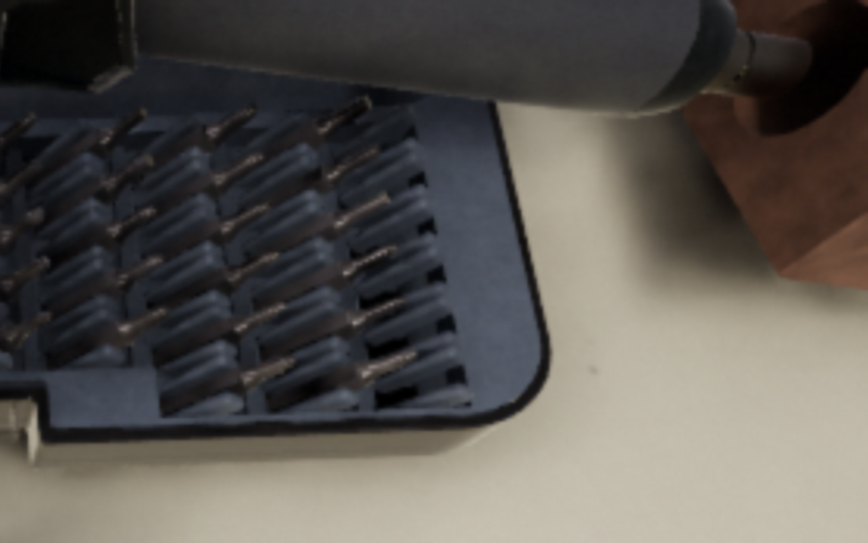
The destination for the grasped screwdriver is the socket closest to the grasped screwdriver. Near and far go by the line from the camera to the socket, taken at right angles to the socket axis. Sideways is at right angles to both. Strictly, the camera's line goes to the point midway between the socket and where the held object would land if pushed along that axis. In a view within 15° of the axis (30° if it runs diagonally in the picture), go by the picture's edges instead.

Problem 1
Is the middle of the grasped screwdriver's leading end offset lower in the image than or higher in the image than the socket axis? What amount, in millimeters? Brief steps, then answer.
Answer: Leading end at (784, 70), socket at (801, 69)
Gap along the axis ≈ 4.8 mm
Pushed straight in, it lands at (810, 75)
Its miss has a component of 4.4 px toward the bottom of the picture
Scale that way ≈ 9.29 px/mm
Offset = 4.4 / 9.29 = 0.5 mm
=> 0.5 mm lower

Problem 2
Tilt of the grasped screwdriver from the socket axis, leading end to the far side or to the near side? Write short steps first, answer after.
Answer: If it were straight, the grasped screwdriver would be seen about 40° from end-on
It's seen about 42° from end-on
Its rear end leans 42 - 40 = 2° to the far side, so its leading end points to the near side
=> Near side

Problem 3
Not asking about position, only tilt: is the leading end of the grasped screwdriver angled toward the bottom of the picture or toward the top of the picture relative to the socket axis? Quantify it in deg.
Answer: 2 degrees up

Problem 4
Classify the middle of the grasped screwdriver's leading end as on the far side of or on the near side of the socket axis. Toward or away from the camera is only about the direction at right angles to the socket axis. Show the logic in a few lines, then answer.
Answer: Leading end at (784, 70), socket at (801, 69)
Gap along the axis ≈ 4.8 mm
Pushed straight in, it lands at (810, 75)
Its miss has a component of 11.7 px to the near side
Scale that way ≈ 6.39 px/mm
Offset = 11.7 / 6.39 = 1.8 mm
=> Near side
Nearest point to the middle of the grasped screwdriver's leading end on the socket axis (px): (776, 64)
